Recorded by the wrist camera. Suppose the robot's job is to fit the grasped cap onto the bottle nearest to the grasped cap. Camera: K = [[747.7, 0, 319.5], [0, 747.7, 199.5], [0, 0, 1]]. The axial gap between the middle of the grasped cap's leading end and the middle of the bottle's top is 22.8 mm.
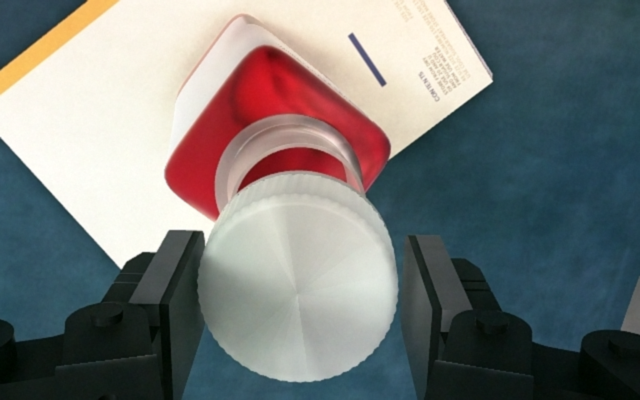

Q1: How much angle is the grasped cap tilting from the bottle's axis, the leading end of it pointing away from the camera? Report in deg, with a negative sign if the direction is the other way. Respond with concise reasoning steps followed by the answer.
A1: Leading end at x=301, y=260
10 mm back along its center line: x=299, y=277
If it were straight, that would be at x=307, y=278
The difference has a component of 3.8 px toward the camera
At about 4.38 px/mm, that's 3.8 / 4.38 = 0.9 mm
Its rear end leans asin(0.9 / 10) = 5° that way, so its leading end points away from the camera
So: 5
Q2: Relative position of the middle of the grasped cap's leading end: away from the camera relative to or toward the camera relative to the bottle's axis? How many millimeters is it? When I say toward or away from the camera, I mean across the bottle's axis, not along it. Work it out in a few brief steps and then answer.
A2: Leading end at x=301, y=260, bottle at x=299, y=210
Gap along the axis ≈ 22.8 mm
Pushed straight on, it lands at x=288, y=225
Its miss has a component of 10.2 px away from the camera
Scale that way ≈ 3.77 px/mm
Offset = 10.2 / 3.77 = 2.7 mm
So: away, 2.7 mm
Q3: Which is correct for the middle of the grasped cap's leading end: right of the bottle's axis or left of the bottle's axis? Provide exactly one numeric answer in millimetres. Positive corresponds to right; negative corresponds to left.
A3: -3.7
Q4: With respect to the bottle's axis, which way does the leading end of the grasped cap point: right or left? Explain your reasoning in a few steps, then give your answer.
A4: Leading end at x=301, y=260
10 mm back along its center line: x=299, y=277
If it were straight, that would be at x=307, y=278
The difference has a component of 6.9 px left
At about 4.83 px/mm, that's 6.9 / 4.83 = 1.4 mm
Its rear end leans asin(1.4 / 10) = 8° that way, so its leading end points right
So: right
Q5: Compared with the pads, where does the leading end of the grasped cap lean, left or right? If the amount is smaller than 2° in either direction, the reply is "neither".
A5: neither
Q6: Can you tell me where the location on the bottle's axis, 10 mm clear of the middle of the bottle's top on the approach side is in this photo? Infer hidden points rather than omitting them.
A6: x=304, y=224
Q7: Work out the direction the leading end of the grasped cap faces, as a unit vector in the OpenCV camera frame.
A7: [0.01, -0.28, 0.96]
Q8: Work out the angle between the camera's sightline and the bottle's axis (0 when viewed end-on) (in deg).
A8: 20°
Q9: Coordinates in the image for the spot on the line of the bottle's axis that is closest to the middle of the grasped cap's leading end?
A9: x=313, y=243
